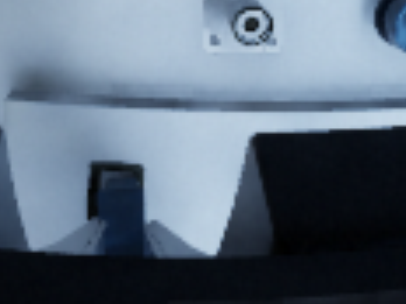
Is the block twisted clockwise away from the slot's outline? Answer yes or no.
No
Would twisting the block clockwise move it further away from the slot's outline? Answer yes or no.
No
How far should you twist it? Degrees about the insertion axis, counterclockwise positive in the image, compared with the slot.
-7
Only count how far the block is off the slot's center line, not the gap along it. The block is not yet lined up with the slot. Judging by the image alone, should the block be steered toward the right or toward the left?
Toward the left
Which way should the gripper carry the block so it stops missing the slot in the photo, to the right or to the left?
It should carry it to the left.
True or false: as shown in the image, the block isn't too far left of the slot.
True
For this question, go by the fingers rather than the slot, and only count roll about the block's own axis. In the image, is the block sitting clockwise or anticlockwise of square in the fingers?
anticlockwise
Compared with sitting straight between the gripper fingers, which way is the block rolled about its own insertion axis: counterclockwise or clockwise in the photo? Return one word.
counterclockwise
